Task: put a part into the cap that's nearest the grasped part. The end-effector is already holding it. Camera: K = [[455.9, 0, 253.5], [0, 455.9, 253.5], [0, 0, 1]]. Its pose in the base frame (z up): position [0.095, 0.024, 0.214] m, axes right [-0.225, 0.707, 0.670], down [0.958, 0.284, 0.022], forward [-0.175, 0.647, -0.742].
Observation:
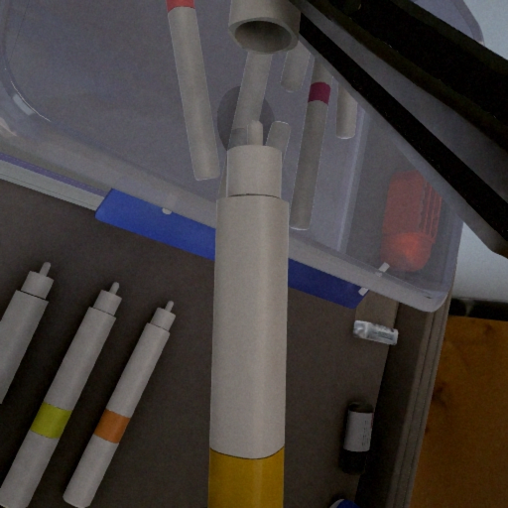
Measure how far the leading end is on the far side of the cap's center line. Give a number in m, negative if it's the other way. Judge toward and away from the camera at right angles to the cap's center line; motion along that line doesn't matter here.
-0.0001
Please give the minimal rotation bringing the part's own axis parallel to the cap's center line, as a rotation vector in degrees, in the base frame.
[-1, 3, -3]
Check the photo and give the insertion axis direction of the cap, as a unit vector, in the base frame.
[-0.99, -0.17, 0.00]
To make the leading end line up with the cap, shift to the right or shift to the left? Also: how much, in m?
Left, 0.0002 m
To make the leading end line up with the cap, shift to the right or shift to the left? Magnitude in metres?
Left, 0.0002 m
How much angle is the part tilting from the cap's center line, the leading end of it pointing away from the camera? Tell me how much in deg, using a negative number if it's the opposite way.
0.2
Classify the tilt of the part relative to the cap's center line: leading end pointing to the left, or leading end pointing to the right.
Left
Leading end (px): (255, 120)
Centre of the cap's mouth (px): (263, 37)
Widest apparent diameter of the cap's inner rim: 57 px
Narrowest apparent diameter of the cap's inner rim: 30 px
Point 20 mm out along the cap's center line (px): (252, 138)
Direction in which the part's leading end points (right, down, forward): [0.02, -1.00, 0.06]
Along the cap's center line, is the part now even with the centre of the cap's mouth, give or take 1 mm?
No
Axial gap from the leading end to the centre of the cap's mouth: 0.0165 m
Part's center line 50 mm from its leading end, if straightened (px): (227, 385)
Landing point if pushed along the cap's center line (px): (264, 36)
